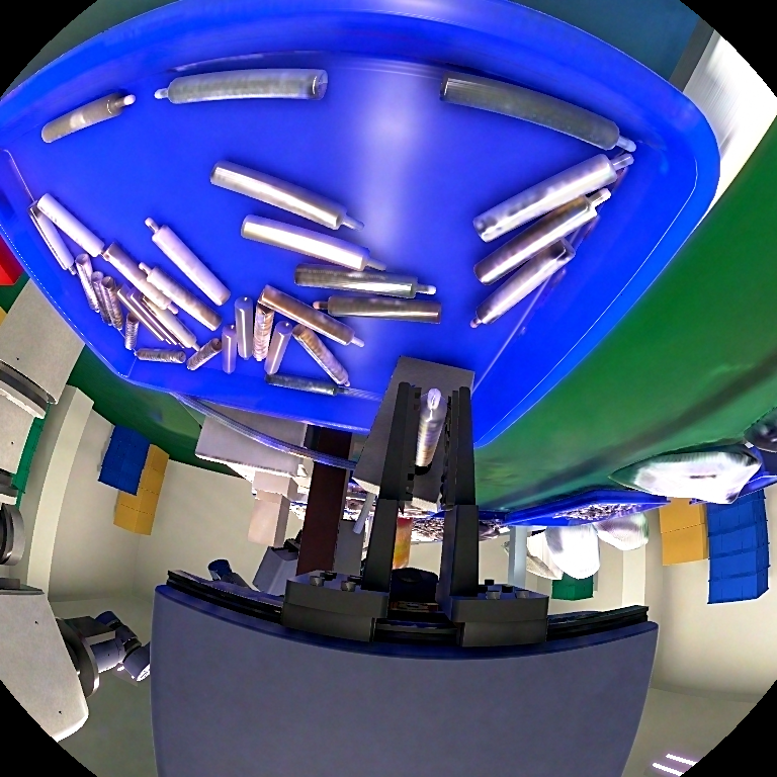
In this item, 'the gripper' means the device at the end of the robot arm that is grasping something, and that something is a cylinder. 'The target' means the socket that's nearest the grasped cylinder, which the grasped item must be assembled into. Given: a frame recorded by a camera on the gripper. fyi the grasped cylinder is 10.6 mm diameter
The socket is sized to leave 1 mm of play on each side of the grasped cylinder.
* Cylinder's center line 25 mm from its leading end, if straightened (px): (417, 438)
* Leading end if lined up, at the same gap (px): (417, 455)
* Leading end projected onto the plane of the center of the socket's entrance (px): (423, 464)
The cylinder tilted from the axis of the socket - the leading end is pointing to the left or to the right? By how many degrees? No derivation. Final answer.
7.0° left
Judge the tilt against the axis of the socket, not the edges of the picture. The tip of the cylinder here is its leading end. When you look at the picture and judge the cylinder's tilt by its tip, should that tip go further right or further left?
The tip should go further right.
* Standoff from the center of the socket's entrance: 14.2 mm
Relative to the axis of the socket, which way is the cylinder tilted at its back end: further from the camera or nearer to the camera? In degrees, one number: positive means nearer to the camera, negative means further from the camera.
1.4
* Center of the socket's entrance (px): (419, 463)
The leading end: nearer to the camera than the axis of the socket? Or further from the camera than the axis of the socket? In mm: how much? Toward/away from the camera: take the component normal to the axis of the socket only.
0.8 mm nearer
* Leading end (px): (421, 456)
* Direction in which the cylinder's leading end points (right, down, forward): [0.03, 0.48, 0.87]
